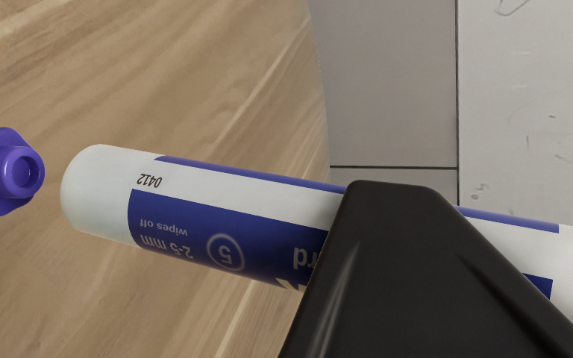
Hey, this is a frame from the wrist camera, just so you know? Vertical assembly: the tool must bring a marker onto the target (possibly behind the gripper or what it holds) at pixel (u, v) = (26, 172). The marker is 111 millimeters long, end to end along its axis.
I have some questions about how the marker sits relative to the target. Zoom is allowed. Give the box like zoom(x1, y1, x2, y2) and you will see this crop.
zoom(0, 28, 330, 358)
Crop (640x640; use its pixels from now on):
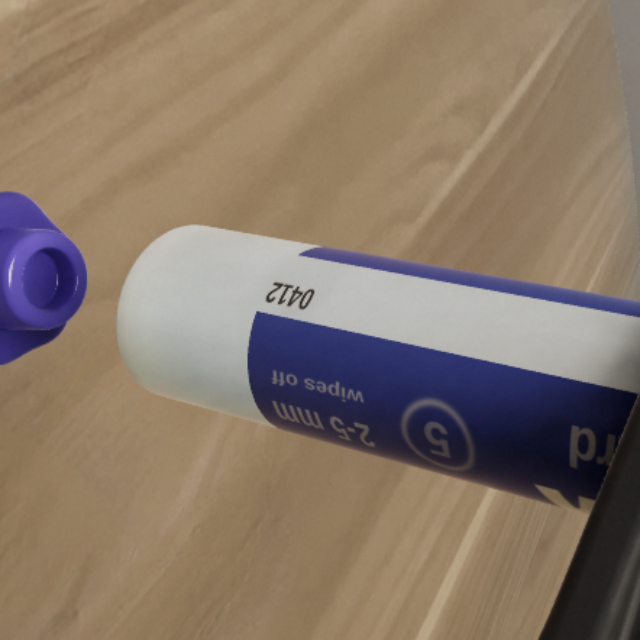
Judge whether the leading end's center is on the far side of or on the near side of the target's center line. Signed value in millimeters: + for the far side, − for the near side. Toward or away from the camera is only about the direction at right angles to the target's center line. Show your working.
Leading end at x=186, y=310, target at x=50, y=279
Gap along the axis ≈ 18.8 mm
Pushed straight on, it lands at x=47, y=305
Its miss has a component of 2.3 px to the near side
Scale that way ≈ 7.75 px/mm
Offset = 2.3 / 7.75 = 0.3 mm
Final answer: -0.3
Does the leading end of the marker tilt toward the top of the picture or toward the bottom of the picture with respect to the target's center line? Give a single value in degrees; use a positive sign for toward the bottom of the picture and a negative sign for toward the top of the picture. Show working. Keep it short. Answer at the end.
Leading end at x=186, y=310
30 mm back along its center line: x=436, y=367
If it were straight, that would be at x=451, y=320
The difference has a component of 45.9 px toward the bottom of the picture
At about 11.21 px/mm, that's 45.9 / 11.21 = 4.1 mm
Its back end leans asin(4.1 / 30) = 8° that way, so its leading end points toward the top of the picture
Final answer: -8
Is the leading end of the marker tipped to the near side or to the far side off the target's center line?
Far side
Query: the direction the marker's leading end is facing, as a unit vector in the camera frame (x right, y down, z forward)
[-0.89, -0.16, 0.42]
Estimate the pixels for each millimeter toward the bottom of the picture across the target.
9.2
